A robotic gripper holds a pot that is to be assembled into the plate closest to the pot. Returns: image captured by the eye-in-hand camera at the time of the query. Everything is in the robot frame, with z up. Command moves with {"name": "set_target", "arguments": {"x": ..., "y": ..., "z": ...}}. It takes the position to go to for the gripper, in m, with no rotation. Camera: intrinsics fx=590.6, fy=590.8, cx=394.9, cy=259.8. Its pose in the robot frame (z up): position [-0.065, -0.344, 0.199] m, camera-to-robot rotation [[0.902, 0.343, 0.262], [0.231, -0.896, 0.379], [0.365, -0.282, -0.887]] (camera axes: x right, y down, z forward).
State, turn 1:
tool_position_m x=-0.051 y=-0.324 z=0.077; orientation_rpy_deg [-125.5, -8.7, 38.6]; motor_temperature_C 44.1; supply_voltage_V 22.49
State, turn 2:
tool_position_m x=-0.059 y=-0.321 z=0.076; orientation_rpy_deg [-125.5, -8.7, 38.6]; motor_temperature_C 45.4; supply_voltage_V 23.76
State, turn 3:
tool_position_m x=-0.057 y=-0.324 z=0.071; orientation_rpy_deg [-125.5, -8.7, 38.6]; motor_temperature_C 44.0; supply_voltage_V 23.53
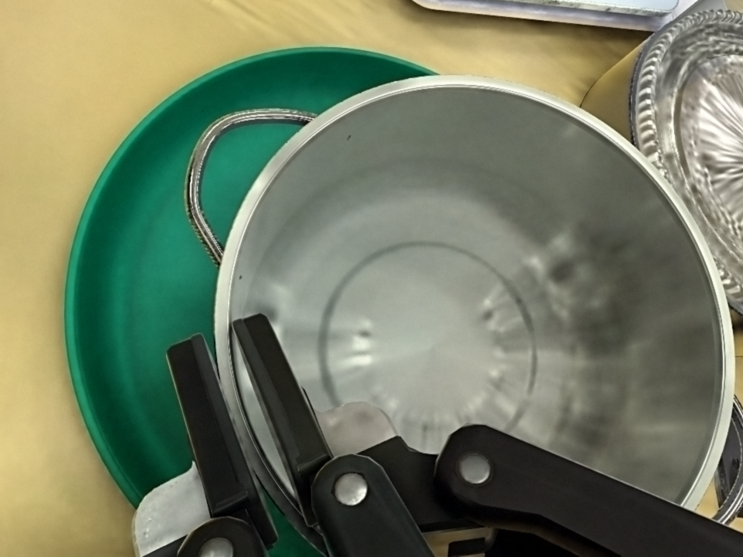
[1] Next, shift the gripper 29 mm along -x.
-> {"name": "set_target", "arguments": {"x": -0.086, "y": -0.324, "z": 0.071}}

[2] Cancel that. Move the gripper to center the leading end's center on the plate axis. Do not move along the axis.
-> {"name": "set_target", "arguments": {"x": -0.072, "y": -0.309, "z": 0.071}}

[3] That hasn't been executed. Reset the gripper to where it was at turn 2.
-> {"name": "set_target", "arguments": {"x": -0.059, "y": -0.321, "z": 0.076}}

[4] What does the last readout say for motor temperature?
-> 44.0 C
